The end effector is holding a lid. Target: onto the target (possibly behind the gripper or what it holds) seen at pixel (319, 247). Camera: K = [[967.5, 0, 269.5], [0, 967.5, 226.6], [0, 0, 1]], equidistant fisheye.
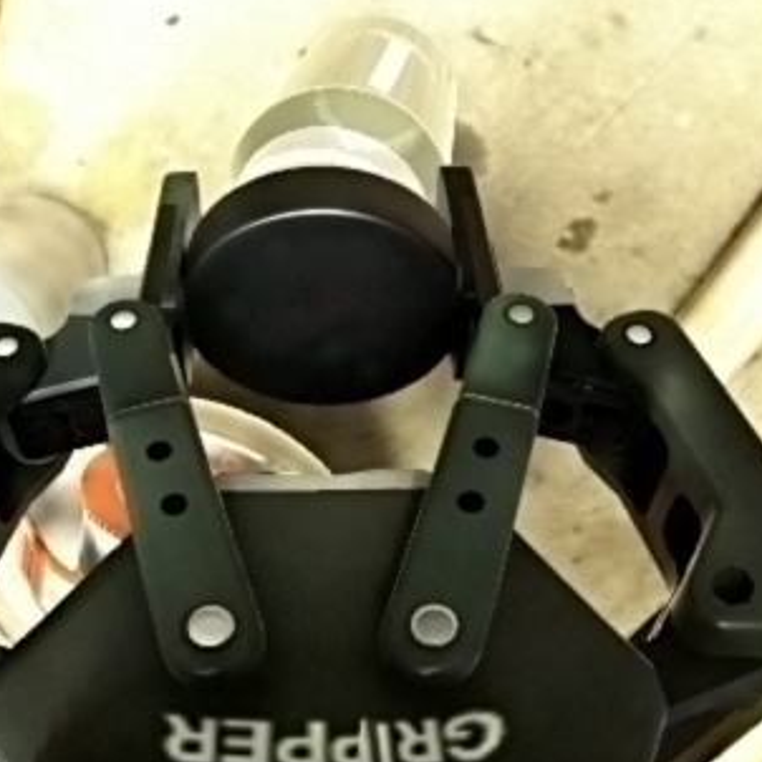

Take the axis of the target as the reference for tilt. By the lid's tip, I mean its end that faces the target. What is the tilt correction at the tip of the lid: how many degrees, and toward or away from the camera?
13° away from the camera
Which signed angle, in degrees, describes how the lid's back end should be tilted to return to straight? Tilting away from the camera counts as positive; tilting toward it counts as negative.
-13°
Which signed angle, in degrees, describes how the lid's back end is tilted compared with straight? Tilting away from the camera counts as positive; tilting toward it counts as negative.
+13°
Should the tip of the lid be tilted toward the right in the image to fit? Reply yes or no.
yes
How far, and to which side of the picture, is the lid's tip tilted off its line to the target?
12° to the left
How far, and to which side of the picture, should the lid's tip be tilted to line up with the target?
12° to the right
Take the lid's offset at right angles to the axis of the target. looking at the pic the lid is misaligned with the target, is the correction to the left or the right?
to the left
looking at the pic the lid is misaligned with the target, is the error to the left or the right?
to the right
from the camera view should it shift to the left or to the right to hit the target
to the left
